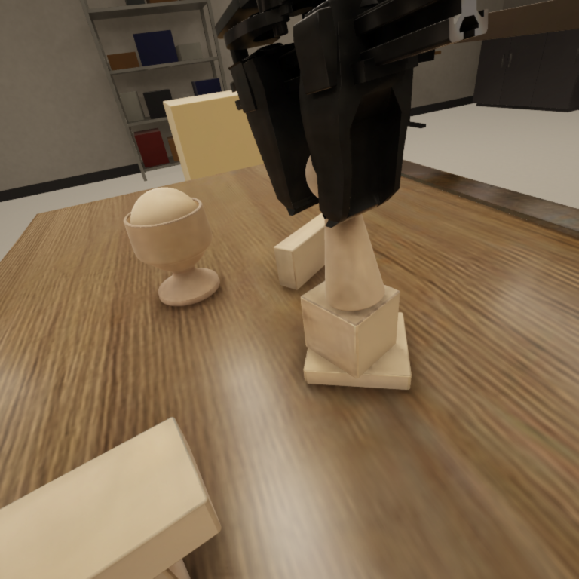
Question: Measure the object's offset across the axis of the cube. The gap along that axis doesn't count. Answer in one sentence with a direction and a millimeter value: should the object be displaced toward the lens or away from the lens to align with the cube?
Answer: It should be displaced 3 mm away from the lens.
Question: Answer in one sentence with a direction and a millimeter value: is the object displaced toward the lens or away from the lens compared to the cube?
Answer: It is displaced 3 mm toward the lens.
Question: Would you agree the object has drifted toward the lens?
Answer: Yes
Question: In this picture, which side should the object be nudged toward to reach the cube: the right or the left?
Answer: It should be nudged toward the left.
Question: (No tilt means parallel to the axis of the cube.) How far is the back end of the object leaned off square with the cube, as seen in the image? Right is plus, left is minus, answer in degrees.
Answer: -6°
